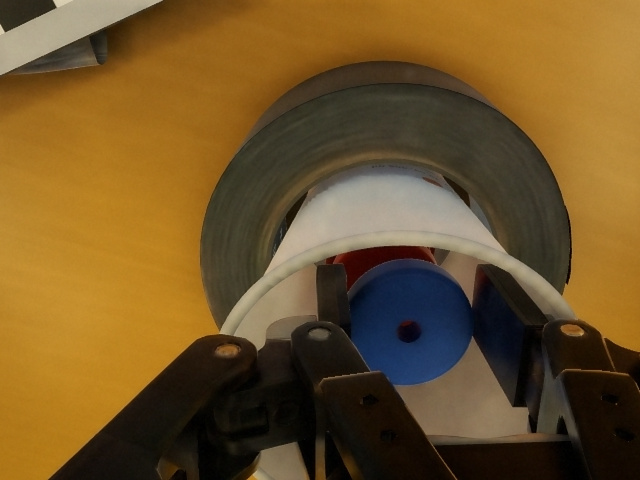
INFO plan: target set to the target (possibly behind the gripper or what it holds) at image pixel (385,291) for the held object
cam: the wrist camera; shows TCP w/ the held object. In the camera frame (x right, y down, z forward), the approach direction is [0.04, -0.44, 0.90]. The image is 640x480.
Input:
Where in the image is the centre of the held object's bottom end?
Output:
(403, 315)

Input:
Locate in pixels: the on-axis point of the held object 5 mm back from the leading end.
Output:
(406, 323)

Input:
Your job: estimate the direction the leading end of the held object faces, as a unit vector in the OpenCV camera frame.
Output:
[-0.03, -0.35, 0.94]

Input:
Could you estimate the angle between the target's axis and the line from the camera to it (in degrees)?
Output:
31°

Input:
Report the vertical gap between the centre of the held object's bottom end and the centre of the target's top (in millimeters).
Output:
22.1 mm

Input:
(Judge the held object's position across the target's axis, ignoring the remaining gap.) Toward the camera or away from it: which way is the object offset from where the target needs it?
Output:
Toward

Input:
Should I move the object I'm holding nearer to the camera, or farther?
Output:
I should move it farther.

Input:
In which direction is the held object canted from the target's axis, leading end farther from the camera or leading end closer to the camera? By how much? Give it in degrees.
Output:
farther, 4°

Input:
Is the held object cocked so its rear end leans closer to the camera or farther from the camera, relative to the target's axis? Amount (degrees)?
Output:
closer, 4°
